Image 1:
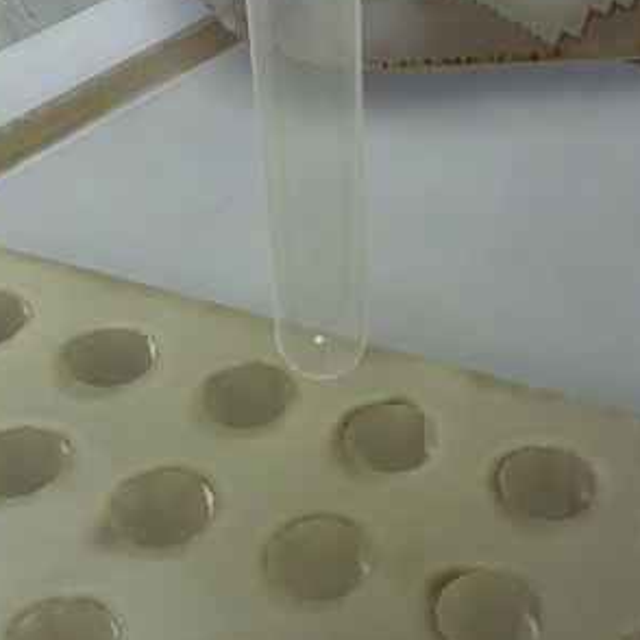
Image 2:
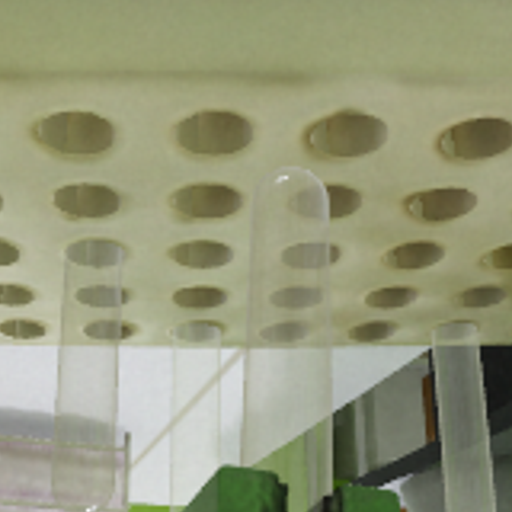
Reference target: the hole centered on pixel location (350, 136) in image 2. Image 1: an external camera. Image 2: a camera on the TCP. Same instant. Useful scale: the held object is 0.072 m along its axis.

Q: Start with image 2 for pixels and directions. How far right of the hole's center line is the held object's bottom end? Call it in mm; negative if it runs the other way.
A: -9.4
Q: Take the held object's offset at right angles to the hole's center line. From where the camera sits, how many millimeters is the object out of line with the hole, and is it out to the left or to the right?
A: 9.4 mm, to the left
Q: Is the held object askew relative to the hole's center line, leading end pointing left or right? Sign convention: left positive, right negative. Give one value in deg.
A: -2
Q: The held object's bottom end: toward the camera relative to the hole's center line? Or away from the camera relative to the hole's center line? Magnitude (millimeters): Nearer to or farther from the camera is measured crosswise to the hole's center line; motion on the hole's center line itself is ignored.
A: 2.5 mm toward
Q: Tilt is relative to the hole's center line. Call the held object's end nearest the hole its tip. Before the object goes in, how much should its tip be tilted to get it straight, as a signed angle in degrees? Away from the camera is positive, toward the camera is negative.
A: -8°
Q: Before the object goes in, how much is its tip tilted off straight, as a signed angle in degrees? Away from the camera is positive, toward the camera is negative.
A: +8°
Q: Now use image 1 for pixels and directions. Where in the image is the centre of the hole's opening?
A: x=391, y=437
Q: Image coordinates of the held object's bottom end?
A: x=323, y=371
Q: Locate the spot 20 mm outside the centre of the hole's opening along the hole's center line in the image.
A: x=392, y=317
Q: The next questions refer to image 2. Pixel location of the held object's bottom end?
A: x=290, y=174
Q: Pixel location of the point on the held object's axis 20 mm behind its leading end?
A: x=289, y=290
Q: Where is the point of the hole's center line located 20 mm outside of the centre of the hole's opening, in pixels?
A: x=360, y=253
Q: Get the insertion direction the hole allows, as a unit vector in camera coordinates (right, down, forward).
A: [-0.01, -0.89, 0.46]
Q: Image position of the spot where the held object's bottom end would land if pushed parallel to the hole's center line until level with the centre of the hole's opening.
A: x=288, y=131
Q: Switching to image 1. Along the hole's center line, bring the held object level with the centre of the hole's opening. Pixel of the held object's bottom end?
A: x=326, y=413
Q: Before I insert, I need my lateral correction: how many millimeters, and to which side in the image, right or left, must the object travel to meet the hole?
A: 8.5 mm, right
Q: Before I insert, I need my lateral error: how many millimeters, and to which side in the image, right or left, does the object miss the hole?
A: 8.5 mm, left
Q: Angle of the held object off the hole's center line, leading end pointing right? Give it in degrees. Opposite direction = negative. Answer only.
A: 0
